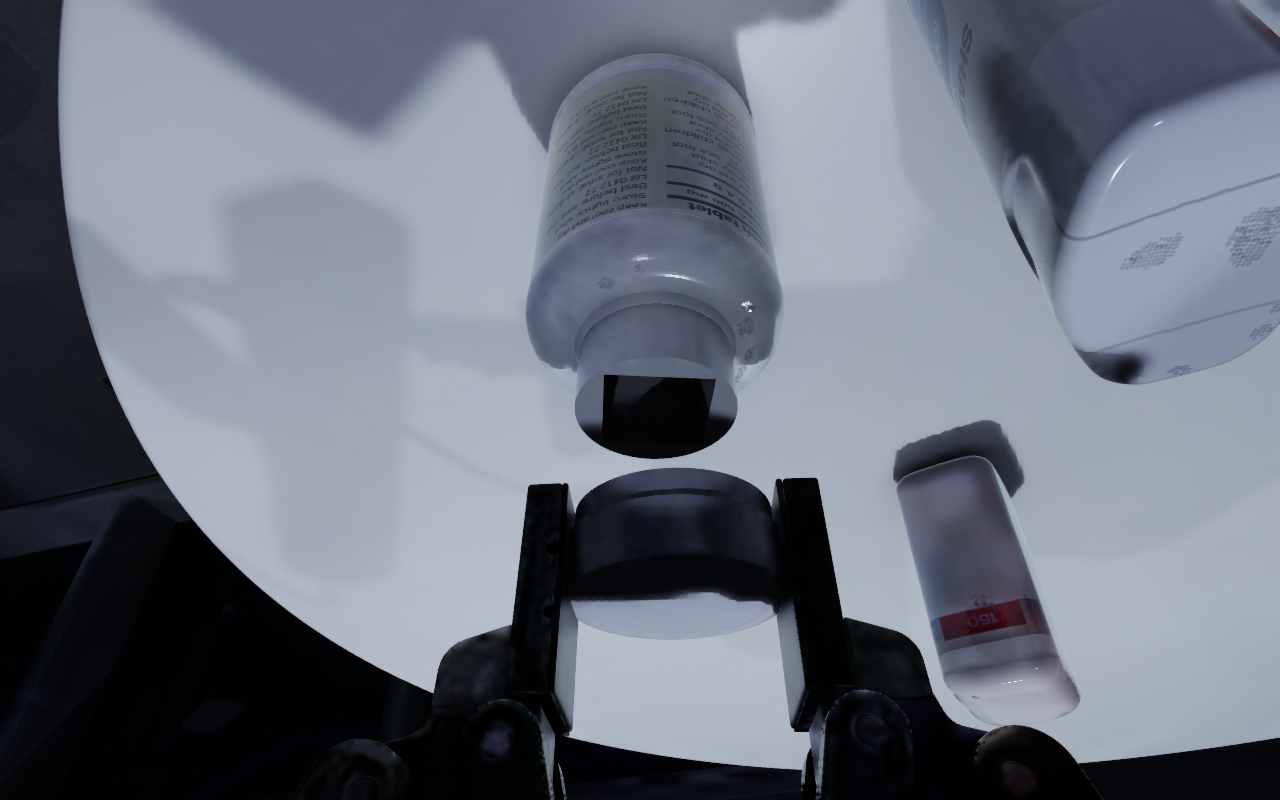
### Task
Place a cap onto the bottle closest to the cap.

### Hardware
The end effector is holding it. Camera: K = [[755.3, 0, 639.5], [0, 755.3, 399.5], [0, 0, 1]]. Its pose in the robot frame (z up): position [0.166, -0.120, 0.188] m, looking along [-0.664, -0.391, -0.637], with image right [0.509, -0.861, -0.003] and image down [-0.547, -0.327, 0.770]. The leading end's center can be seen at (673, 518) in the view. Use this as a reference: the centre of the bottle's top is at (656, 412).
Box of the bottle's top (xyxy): [574, 356, 738, 459]
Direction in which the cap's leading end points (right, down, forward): [-0.01, -0.81, 0.59]
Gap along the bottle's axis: 20.1 mm
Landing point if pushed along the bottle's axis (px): (670, 432)
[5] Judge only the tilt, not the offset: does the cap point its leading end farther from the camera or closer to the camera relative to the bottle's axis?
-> Closer
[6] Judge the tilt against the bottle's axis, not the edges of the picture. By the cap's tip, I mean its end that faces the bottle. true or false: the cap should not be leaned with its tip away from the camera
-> false
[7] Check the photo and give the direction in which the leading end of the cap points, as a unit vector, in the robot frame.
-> [0.05, 0.04, -1.00]
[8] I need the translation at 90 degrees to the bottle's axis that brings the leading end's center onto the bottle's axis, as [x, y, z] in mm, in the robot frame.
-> [4.2, 6.0, 0.0]
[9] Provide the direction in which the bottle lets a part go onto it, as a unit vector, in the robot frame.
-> [0.00, 0.00, -1.00]
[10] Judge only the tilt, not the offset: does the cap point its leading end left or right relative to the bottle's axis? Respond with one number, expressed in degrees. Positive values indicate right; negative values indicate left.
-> 0
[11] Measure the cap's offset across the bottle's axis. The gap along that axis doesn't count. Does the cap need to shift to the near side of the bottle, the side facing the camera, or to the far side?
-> near
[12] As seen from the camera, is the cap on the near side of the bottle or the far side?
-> far
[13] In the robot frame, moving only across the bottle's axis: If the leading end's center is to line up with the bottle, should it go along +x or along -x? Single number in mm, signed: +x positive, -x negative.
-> +4.2
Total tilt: 3°
